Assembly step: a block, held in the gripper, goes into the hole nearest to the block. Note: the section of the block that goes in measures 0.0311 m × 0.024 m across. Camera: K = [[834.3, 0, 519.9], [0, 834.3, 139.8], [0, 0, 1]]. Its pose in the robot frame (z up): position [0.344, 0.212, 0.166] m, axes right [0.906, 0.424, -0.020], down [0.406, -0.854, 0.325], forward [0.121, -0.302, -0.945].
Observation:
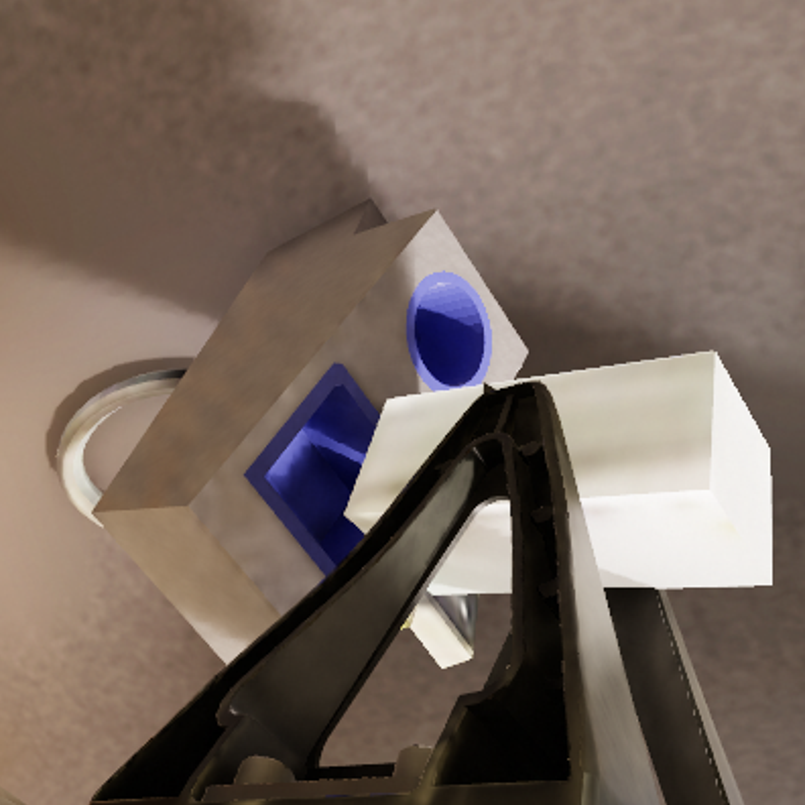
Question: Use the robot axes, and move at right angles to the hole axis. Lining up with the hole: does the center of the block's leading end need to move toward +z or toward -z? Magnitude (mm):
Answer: 1.3 mm +z

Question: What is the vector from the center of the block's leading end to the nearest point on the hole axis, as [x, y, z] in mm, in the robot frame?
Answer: [-4.5, 2.5, 1.3]

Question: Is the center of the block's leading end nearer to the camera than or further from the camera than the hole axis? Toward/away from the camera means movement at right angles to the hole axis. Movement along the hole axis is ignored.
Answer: further

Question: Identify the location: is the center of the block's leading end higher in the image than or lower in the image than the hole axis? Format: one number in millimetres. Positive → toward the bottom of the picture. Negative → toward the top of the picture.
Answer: 2.6

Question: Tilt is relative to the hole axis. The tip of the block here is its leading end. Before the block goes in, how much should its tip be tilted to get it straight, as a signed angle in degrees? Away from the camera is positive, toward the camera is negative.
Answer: +9°

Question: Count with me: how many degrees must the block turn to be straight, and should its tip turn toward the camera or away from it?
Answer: 9 degrees, away from the camera.

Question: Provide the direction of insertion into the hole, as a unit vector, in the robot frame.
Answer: [-0.52, -0.74, -0.42]

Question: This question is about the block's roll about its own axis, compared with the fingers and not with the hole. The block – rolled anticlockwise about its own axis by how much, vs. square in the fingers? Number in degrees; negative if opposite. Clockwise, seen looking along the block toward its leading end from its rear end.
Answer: 6

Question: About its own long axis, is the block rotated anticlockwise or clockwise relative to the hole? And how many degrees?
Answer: 13° anticlockwise

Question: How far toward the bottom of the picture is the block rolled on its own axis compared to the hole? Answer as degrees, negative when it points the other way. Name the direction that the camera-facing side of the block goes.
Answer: 13

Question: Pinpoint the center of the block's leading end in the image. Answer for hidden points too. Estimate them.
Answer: (410, 493)

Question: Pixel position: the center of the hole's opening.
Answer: (349, 484)

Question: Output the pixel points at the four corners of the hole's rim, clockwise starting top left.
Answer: (339, 379), (421, 490), (359, 595), (264, 476)

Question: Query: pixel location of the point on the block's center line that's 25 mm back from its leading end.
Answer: (522, 487)

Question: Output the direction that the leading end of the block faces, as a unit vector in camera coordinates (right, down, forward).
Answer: [-0.87, 0.23, 0.44]

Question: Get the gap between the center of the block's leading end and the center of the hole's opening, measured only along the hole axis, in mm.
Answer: 12.3

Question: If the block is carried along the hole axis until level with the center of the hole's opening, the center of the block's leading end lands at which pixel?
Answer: (367, 496)
